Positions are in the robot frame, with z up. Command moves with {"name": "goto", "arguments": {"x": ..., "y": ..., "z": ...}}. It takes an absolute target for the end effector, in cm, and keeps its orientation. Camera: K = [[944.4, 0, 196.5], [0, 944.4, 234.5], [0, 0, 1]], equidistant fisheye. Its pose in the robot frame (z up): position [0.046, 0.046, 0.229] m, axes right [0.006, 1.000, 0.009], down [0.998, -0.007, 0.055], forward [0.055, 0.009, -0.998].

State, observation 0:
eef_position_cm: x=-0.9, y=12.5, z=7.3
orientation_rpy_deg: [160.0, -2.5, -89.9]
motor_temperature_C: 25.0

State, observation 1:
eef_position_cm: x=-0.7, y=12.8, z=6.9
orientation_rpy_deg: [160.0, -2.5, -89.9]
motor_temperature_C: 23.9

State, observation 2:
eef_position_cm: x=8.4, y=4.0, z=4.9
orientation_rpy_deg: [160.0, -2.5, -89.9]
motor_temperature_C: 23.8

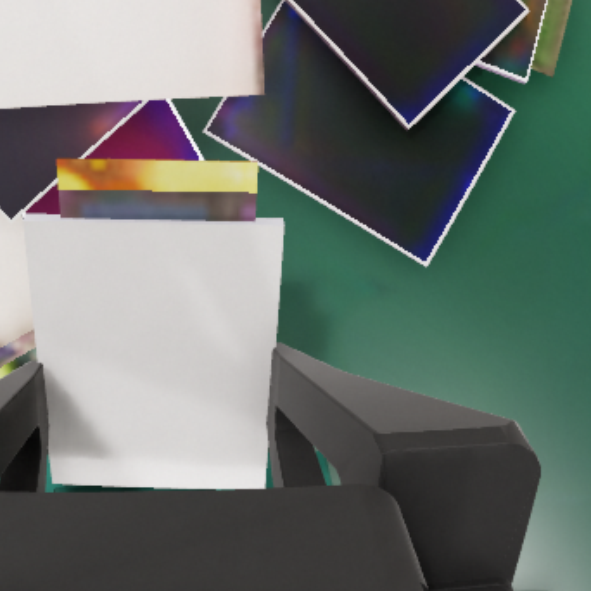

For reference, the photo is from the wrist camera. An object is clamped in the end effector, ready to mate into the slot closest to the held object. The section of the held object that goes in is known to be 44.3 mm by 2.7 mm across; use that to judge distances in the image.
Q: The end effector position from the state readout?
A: x=8.4, y=4.0, z=4.9
